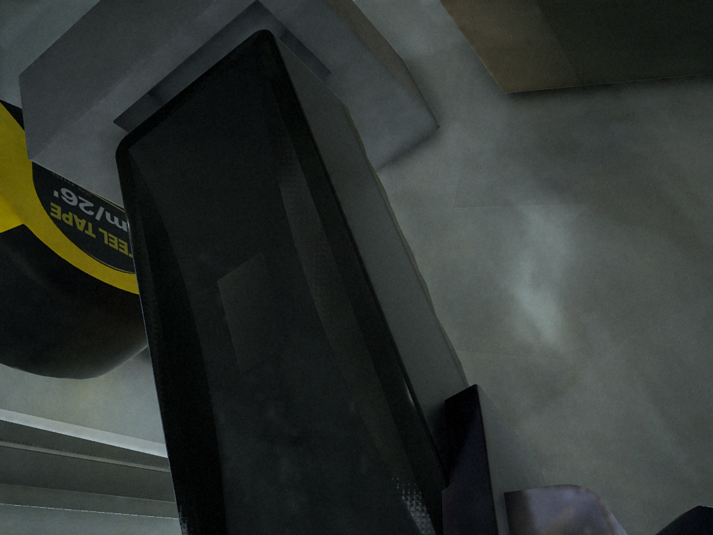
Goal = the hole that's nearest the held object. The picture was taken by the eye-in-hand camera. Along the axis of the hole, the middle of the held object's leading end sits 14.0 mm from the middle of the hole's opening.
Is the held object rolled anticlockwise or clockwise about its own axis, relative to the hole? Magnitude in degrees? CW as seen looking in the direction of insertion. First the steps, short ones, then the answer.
Across its leading end, its midline runs from x=162, y=171 to x=303, y=63
Matched to the hole, that would run from x=163, y=172 to x=303, y=63
So it's rolled about 1° clockwise
Final answer: clockwise, 1°
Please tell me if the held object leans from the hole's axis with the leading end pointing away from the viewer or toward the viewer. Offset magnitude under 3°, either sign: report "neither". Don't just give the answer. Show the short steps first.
Leading end at x=230, y=119
50 mm back along its center line: x=282, y=287
If it were straight, that would be at x=286, y=287
The difference has a component of 1.4 px toward the viewer
At about 2.71 px/mm, that's 1.4 / 2.71 = 0.5 mm
Its back end leans asin(0.5 / 50) = 1° that way, so its leading end points away from the viewer
Final answer: neither
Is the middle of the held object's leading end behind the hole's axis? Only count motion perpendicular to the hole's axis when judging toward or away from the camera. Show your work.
Leading end at x=230, y=119, hole at x=224, y=96
Gap along the axis ≈ 14.0 mm
Pushed straight in, it lands at x=217, y=81
Its miss has a component of 16.5 px toward the viewer
Scale that way ≈ 3.11 px/mm
Offset = 16.5 / 3.11 = 5.3 mm
Final answer: no
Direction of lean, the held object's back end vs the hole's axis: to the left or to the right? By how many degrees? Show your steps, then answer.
Leading end at x=230, y=119
50 mm back along its center line: x=282, y=287
If it were straight, that would be at x=286, y=287
The difference has a component of 4.4 px to the left
At about 5.0 px/mm, that's 4.4 / 5.0 = 0.9 mm
Its back end leans asin(0.9 / 50) = 1° that way, so its leading end points to the right
Final answer: left, 1°
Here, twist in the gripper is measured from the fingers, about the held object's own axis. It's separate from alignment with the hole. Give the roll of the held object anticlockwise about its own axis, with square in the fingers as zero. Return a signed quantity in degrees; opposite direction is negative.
0
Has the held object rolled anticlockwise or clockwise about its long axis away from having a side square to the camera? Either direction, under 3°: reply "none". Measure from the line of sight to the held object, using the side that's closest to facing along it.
anticlockwise
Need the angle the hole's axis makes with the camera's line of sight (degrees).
42°
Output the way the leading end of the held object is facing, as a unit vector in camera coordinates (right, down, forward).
[-0.30, -0.78, 0.55]
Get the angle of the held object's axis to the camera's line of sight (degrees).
43°
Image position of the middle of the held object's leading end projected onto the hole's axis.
x=237, y=134
